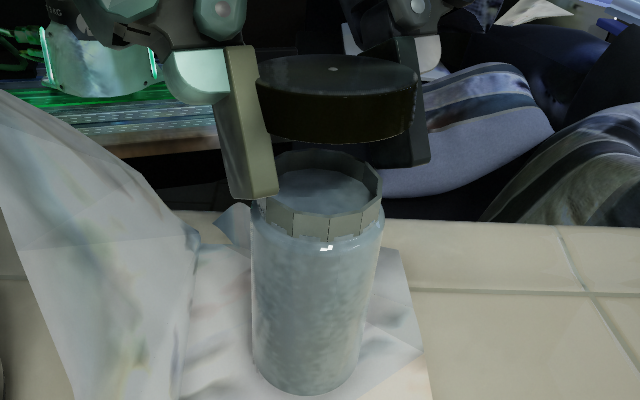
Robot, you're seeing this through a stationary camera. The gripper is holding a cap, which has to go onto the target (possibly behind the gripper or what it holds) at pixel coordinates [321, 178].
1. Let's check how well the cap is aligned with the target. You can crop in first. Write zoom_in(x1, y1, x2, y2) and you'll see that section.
zoom_in(200, 10, 460, 270)
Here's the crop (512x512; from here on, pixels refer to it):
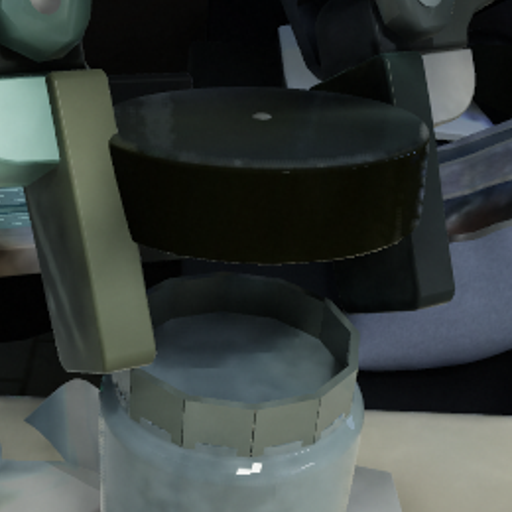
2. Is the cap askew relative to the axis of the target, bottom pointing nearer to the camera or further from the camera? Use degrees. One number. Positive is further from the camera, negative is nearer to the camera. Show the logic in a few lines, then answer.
Bottom at [259, 207]
10 mm back along its center line: [261, 135]
If it were straight, that would be at [265, 138]
The difference has a component of 3.5 px further from the camera
At about 2.77 px/mm, that's 3.5 / 2.77 = 1.3 mm
Its back end leans asin(1.3 / 10) = 7° that way, so its bottom points nearer to the camera
Answer: -7
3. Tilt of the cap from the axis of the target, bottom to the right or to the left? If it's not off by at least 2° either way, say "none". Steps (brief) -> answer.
Bottom at [259, 207]
10 mm back along its center line: [261, 135]
If it were straight, that would be at [265, 138]
The difference has a component of 4.9 px to the left
At about 7.52 px/mm, that's 4.9 / 7.52 = 0.7 mm
Its back end leans asin(0.7 / 10) = 4° that way, so its bottom points to the right
Answer: Right
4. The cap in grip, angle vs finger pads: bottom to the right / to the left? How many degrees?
0°
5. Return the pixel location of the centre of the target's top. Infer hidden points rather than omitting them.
[238, 332]
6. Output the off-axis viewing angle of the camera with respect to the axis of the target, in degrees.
57°
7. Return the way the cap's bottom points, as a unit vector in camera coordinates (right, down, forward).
[-0.02, 0.88, 0.47]
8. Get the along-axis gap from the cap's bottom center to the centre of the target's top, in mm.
21.8 mm
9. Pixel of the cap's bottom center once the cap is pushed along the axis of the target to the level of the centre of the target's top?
[246, 338]
